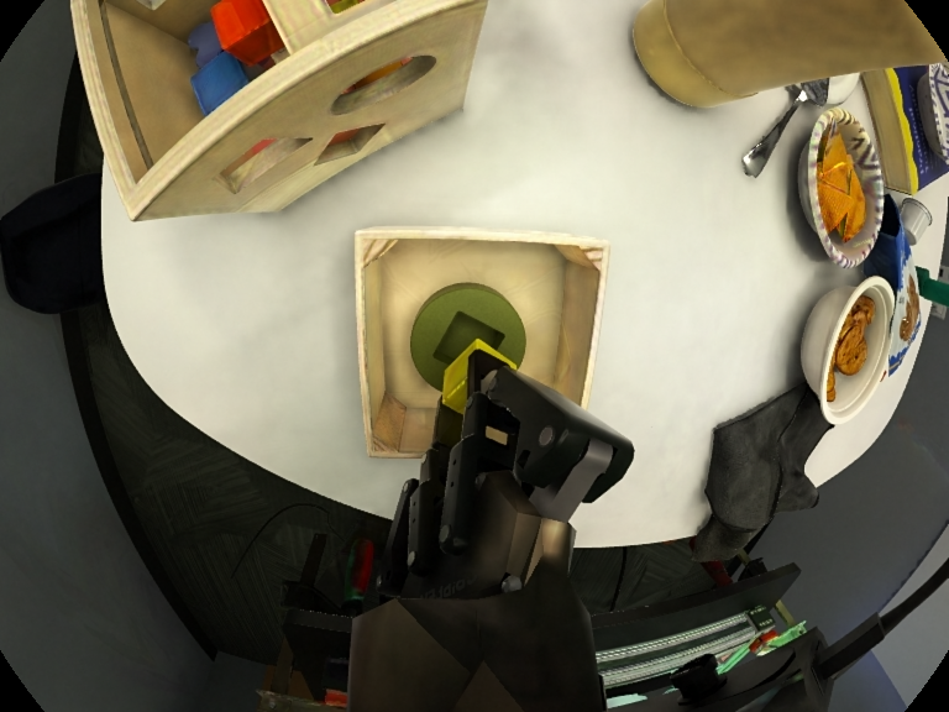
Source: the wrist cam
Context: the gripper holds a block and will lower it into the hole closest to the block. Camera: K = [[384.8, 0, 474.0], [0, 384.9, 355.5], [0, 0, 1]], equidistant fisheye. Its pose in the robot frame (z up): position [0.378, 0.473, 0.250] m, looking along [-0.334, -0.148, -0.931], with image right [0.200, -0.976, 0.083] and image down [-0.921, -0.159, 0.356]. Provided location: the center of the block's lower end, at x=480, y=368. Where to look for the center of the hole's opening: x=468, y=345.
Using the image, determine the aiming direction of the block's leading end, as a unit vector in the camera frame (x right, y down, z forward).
[-0.01, -0.58, 0.82]

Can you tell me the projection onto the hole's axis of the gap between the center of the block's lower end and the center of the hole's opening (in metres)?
0.0233 m

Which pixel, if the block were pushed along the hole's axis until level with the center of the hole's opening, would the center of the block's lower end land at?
x=476, y=353

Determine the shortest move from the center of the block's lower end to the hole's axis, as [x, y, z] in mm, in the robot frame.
[4.4, 6.0, 0.0]

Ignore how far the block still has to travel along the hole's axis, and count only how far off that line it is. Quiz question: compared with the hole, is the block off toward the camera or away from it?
Away from it

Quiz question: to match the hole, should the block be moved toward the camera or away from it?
Toward it

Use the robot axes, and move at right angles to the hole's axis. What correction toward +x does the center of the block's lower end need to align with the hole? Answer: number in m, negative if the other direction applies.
0.0044

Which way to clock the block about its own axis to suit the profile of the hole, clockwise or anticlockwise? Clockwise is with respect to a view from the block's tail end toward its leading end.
Anticlockwise

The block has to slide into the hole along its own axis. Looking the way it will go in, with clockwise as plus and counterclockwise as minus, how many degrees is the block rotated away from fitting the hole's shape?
+10°

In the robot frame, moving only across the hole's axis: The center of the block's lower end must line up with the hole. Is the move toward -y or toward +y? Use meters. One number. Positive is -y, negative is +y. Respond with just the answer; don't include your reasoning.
-0.0060

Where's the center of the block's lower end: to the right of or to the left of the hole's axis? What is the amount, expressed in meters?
Right, 0.0038 m

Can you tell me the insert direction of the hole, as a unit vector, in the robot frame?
[0.00, 0.00, -1.00]

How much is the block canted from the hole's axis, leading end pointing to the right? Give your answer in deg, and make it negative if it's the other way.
7

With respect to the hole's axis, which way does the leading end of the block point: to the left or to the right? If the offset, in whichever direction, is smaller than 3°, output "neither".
Right

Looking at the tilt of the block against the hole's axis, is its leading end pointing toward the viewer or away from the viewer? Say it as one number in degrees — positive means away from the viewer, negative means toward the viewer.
-13

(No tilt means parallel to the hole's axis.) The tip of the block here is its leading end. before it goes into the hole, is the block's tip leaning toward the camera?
yes
